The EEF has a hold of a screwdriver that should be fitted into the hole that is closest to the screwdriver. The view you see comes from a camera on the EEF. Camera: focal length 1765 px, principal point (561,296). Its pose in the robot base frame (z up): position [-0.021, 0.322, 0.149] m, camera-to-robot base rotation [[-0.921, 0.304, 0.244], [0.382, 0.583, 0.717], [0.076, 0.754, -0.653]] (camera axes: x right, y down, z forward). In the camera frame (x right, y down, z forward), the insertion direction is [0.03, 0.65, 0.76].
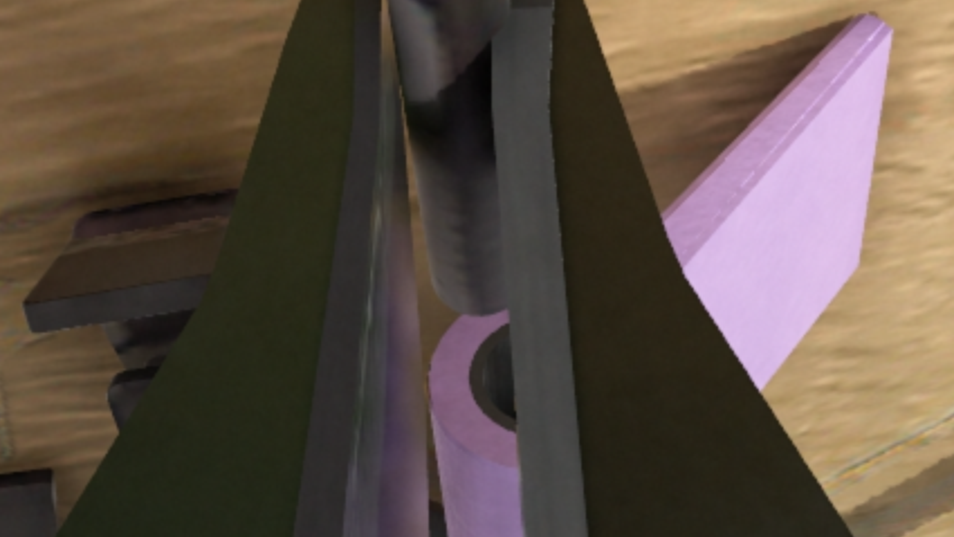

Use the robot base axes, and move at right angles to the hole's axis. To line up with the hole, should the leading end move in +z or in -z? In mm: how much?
-z, 3.4 mm
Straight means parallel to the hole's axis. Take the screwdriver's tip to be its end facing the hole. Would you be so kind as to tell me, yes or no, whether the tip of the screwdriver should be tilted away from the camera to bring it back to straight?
No
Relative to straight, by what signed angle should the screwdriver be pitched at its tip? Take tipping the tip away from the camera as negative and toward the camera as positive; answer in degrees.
+18.9°
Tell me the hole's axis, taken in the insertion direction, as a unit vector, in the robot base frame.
[0.36, 0.93, 0.00]
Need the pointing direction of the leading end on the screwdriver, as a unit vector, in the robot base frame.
[0.34, 0.88, -0.32]
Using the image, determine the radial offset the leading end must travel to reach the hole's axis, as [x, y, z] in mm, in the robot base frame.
[-4.8, 1.8, -3.4]
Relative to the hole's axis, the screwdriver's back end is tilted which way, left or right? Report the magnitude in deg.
Right, 0.2°
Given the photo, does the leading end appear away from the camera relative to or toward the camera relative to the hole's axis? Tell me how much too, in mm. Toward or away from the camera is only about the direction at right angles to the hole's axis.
Toward, 3.4 mm
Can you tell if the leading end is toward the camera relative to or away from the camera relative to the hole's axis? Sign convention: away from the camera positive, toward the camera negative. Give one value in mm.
-3.4
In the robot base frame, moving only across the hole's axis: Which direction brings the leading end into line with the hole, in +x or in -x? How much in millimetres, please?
-x, 4.8 mm
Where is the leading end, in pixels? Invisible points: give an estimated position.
(480,275)
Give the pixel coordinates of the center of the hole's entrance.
(547,373)
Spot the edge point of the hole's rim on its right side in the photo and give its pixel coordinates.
(612,368)
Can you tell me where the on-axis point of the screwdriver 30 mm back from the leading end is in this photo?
(461,104)
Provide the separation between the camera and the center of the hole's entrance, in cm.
16.3 cm
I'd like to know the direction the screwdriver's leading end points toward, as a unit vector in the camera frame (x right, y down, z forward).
[0.00, 0.37, 0.93]
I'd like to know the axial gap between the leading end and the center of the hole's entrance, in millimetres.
18.2 mm
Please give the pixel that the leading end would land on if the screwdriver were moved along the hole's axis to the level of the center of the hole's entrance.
(493,407)
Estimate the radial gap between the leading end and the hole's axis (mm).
6.2 mm
